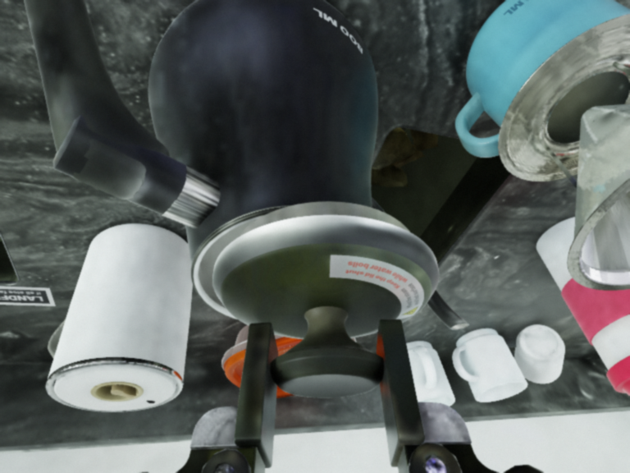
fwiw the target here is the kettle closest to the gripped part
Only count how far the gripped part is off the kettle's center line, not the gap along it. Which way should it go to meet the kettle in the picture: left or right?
Left
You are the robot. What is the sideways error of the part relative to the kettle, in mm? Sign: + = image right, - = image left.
+16 mm
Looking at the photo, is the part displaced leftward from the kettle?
No
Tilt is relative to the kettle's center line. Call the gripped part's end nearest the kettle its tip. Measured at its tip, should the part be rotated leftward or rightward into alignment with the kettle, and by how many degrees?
Leftward, 8°
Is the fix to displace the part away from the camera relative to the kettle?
Yes
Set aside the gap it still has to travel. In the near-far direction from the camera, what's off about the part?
It's too near the camera.
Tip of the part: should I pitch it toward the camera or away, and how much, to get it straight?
Away, 7°
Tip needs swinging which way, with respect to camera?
Away from the camera.
